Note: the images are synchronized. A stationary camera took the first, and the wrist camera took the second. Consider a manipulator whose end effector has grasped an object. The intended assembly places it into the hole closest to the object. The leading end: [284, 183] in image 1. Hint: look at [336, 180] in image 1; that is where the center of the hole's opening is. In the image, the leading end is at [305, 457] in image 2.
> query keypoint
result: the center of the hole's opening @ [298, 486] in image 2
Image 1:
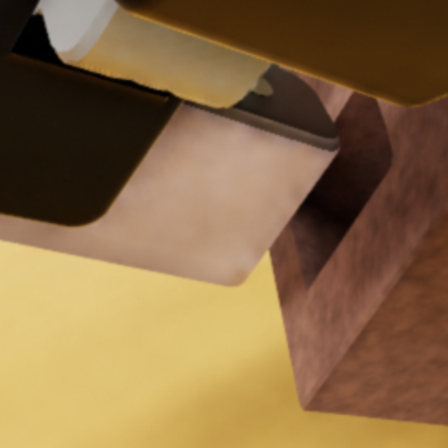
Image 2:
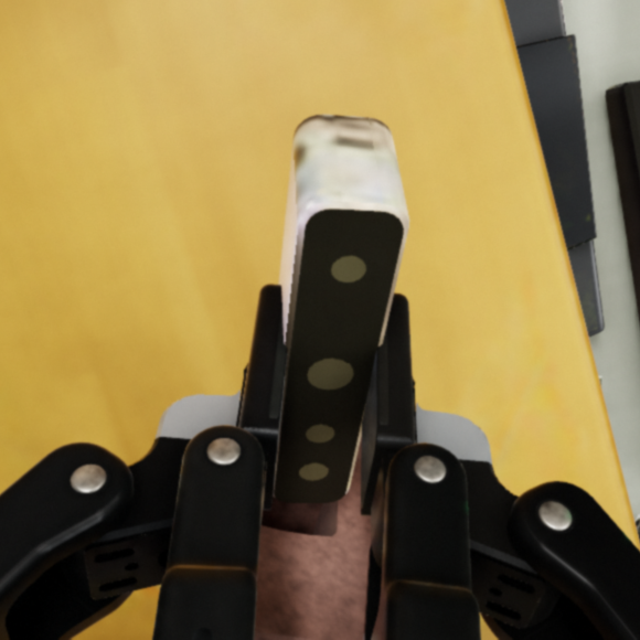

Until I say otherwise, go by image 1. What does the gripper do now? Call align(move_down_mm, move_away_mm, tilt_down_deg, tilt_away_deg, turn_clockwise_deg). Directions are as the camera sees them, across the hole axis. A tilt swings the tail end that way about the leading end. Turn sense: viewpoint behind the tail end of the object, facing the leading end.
align(-2.0, -1.5, 3, 10, 7)
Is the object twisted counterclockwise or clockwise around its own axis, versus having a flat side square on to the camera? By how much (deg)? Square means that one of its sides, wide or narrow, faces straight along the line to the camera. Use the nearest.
31° clockwise
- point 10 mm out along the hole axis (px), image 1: [270, 164]
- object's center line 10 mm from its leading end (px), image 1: [221, 164]
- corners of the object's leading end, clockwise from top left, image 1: [315, 82], [352, 147], [253, 285], [224, 215]
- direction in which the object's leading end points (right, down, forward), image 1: [0.70, 0.25, 0.67]
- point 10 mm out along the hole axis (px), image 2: [307, 455]
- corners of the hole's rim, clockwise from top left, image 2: [264, 438], [339, 451], [336, 539], [252, 525]
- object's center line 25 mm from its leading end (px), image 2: [316, 385]
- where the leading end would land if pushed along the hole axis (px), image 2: [299, 478]
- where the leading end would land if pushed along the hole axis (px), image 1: [328, 193]
